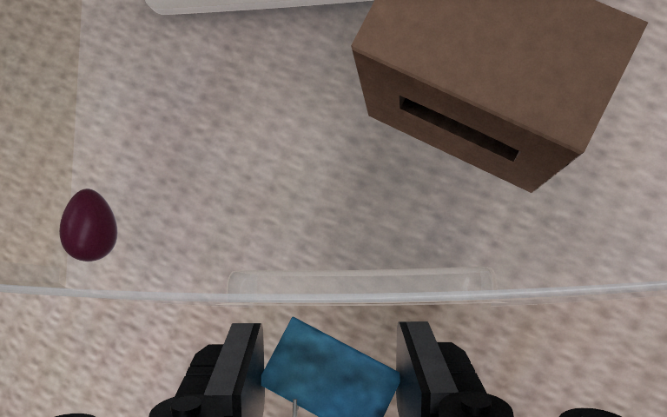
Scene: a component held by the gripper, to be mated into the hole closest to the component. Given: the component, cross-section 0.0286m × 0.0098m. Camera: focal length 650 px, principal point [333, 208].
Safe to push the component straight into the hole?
Not yet. Swing the component's back end 10 degrees away from the viewer, pivoting on its leading end. Roll it 2 degrees anticlockwise, as seen from its back end. Then slide it straight in.
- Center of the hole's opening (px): [457, 128]
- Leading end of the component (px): [347, 345]
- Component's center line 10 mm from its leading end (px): [327, 384]
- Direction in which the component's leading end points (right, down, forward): [0.46, -0.86, 0.23]
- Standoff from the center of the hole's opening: 58.2 mm
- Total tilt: 10 degrees
